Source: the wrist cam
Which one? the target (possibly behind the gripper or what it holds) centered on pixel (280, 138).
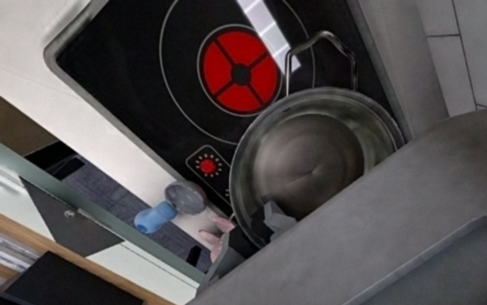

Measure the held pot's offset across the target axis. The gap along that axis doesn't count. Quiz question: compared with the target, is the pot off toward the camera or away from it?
Away from it
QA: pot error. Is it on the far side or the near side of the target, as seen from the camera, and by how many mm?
Far side, 8 mm
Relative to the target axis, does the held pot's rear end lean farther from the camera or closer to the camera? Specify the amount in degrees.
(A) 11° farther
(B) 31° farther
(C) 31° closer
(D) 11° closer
D
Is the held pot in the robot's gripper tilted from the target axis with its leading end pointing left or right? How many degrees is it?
Left, 8°
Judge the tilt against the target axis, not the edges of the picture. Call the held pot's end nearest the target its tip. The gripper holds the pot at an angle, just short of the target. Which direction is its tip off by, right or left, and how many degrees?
Left, 8 degrees
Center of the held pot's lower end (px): (311, 172)
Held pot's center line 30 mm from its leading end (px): (325, 187)
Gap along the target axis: 54 mm
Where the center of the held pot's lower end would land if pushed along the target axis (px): (302, 143)
